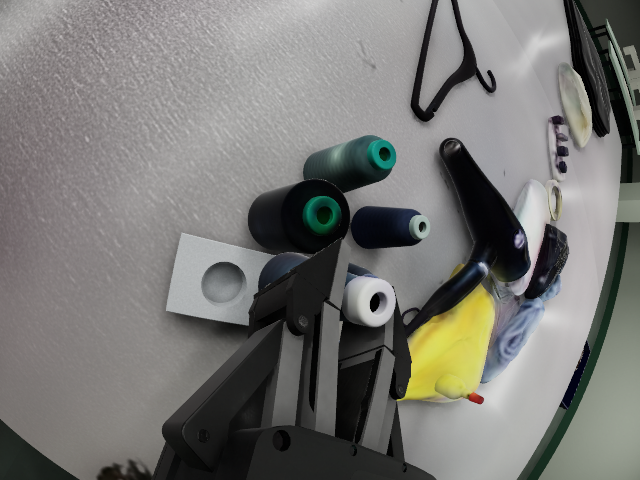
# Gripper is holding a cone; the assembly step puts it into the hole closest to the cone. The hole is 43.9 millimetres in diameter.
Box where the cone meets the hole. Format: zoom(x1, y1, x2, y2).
zoom(100, 130, 350, 380)
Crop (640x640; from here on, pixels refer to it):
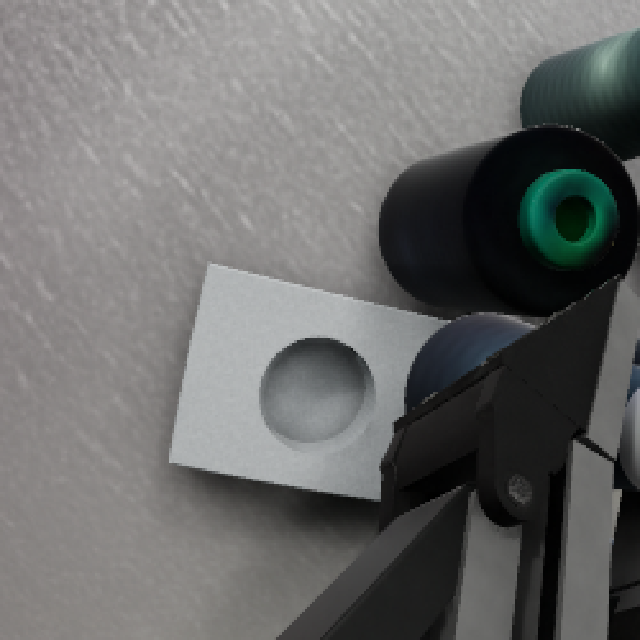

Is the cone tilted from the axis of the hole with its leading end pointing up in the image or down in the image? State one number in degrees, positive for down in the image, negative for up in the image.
4

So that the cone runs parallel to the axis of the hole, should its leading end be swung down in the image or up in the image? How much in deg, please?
up, 4°

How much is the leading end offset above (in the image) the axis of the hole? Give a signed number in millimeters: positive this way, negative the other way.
15.5
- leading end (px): [482, 397]
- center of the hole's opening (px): [318, 396]
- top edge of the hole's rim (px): [316, 336]
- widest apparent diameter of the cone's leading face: 166 px
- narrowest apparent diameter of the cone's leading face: 152 px
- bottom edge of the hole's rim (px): [320, 454]
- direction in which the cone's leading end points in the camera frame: [-0.48, 0.04, 0.87]
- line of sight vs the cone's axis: 24°

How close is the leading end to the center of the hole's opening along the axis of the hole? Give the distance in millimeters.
Can't tell exactly when looking along the axis: probably 99 to 130 mm. A side view would help.
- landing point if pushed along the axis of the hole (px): [387, 351]
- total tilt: 5°
